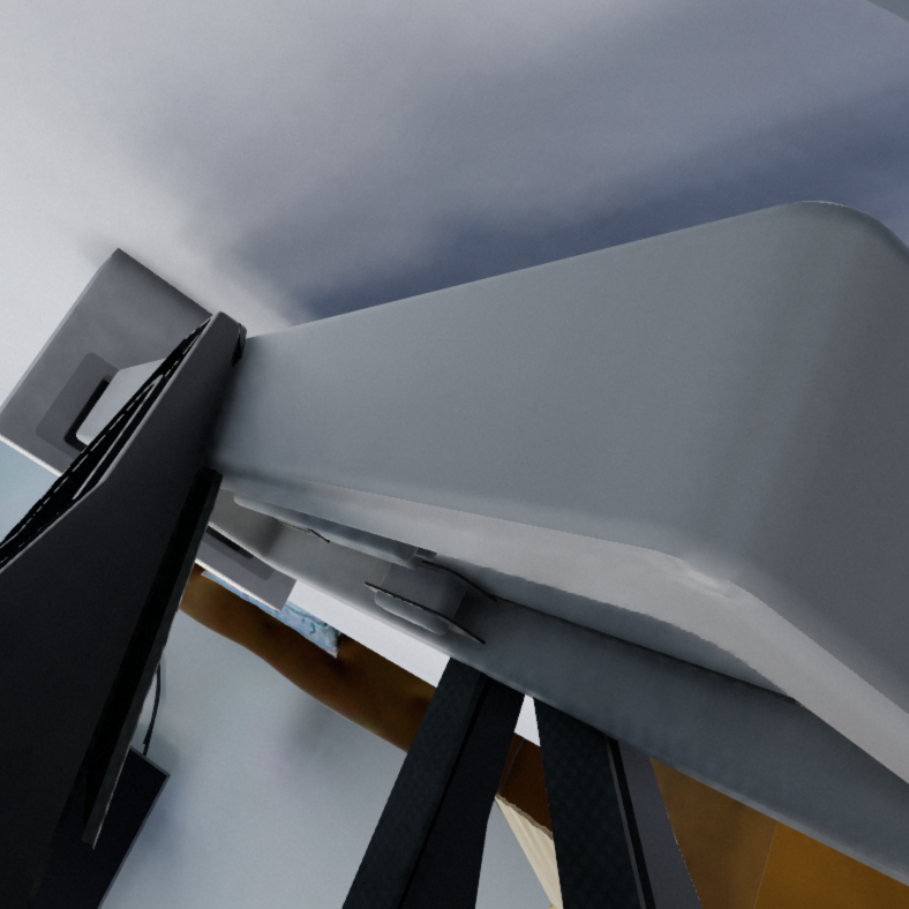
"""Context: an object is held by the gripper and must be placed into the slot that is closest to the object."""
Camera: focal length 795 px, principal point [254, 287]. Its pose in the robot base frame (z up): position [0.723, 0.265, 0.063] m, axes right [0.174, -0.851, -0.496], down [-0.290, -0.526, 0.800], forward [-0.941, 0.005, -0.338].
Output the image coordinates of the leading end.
[199, 471]
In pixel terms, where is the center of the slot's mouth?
[179, 468]
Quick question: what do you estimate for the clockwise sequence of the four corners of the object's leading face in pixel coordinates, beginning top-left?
[120, 368], [313, 502], [275, 570], [73, 436]
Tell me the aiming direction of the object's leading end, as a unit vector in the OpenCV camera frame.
[-0.35, 0.14, 0.93]
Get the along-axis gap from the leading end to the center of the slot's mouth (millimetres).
27.3
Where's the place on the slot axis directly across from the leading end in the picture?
[211, 472]
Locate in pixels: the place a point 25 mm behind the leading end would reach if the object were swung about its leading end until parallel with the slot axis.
[235, 476]
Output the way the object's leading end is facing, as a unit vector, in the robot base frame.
[-0.97, 0.22, -0.03]
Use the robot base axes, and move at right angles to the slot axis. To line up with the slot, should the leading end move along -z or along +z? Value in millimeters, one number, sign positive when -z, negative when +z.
1.2
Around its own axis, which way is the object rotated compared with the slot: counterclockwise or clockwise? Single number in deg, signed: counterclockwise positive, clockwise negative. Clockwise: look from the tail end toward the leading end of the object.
-1
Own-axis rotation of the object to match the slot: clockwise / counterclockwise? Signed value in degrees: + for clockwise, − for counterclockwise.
-1
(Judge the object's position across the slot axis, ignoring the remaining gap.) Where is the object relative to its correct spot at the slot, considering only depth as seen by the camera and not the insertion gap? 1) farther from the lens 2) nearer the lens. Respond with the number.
2
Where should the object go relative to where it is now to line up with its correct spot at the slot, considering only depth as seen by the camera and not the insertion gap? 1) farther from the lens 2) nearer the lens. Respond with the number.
1
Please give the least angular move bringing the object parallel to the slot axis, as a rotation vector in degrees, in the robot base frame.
[0, 1, 0]
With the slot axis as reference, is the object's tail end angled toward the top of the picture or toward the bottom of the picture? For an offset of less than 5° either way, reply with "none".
none
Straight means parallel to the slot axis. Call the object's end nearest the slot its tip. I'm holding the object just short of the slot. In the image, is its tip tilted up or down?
Up
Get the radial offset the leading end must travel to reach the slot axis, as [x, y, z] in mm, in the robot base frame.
[-0.6, -2.7, -1.2]
